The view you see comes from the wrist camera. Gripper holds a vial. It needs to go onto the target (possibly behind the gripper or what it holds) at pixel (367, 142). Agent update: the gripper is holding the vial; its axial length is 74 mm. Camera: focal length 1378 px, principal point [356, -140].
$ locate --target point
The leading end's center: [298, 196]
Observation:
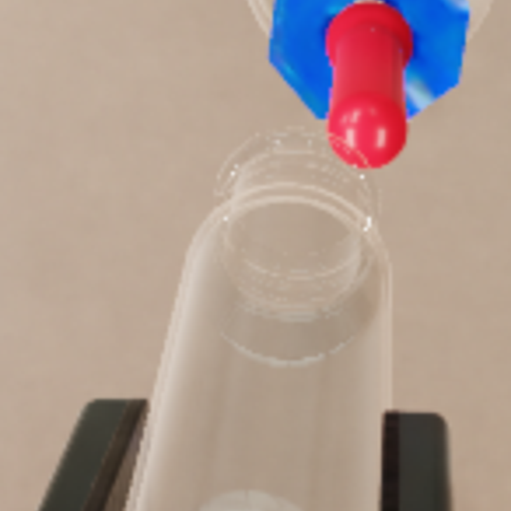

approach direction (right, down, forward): [0.02, -0.23, 0.97]

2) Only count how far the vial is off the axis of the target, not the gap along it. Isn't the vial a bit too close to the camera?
No
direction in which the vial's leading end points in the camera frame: [0.03, -0.32, 0.95]
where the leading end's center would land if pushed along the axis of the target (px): [304, 147]
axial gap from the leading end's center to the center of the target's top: 16.0 mm

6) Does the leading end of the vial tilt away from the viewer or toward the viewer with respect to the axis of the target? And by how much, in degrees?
toward, 6°
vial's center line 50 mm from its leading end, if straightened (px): [269, 417]
